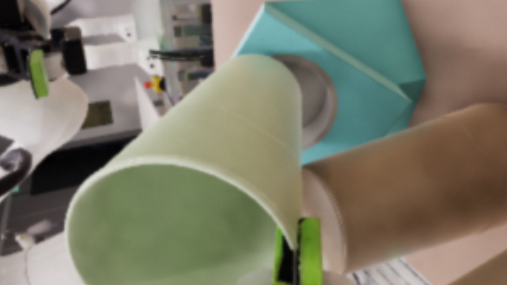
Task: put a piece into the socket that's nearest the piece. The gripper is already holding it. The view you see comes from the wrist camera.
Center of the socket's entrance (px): (283, 107)
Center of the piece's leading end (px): (255, 97)
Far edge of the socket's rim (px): (283, 149)
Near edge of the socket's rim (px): (284, 60)
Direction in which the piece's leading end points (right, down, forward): [0.14, -0.41, 0.90]
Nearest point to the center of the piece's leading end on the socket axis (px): (284, 110)
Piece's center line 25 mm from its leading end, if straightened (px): (254, 111)
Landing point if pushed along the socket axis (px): (255, 94)

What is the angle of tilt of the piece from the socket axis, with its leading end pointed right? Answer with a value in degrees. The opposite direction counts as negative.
8

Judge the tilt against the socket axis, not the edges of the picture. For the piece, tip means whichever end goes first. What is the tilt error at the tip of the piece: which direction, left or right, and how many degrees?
Right, 8°

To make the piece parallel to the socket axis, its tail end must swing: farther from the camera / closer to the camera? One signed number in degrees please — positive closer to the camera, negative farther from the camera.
1

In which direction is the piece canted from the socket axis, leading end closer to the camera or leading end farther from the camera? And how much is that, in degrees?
1 degree closer

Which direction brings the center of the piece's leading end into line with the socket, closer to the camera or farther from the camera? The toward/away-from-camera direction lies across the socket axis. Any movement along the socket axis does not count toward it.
Farther

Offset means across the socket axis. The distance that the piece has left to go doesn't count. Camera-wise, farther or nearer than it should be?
Nearer

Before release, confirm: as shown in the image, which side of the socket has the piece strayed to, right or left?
Left
